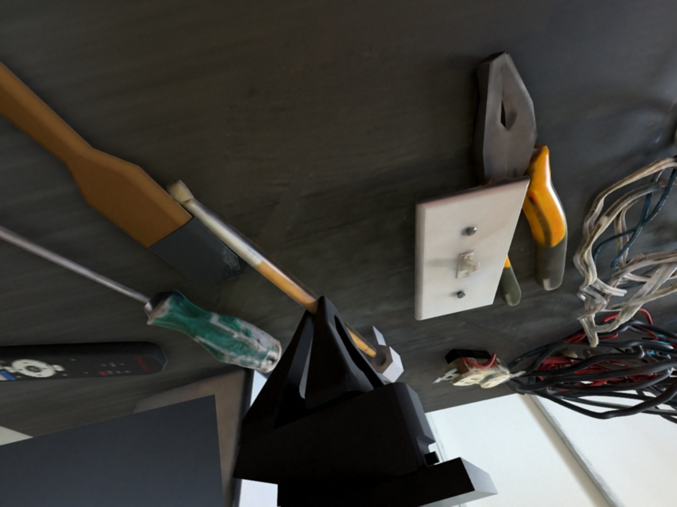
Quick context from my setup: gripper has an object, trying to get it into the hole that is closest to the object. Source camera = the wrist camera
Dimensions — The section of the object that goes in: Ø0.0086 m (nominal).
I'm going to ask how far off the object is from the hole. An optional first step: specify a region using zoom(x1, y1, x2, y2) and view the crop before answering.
zoom(330, 300, 430, 400)
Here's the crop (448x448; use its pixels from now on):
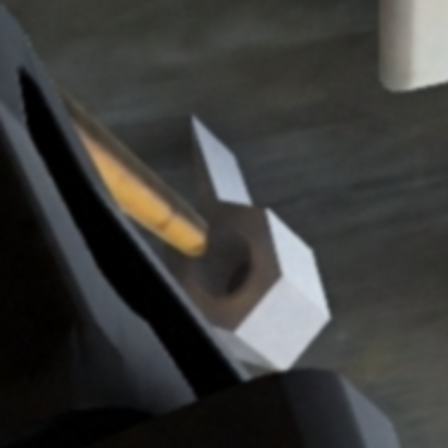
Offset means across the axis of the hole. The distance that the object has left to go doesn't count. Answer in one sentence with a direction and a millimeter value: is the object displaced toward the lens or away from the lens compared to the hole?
It is displaced 5.9 mm away from the lens.
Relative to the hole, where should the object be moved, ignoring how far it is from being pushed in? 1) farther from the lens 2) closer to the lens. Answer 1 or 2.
2
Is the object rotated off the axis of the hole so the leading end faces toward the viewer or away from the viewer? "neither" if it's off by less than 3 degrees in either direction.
away
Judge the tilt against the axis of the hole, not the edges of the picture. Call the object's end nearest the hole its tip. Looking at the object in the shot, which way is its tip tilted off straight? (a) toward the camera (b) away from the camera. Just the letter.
b
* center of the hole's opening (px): (219, 261)
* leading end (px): (197, 239)
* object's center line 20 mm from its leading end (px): (157, 206)
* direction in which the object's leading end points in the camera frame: [0.50, 0.60, 0.62]
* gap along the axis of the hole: 1.9 mm
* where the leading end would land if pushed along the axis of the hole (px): (202, 243)
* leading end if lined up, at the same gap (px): (215, 257)
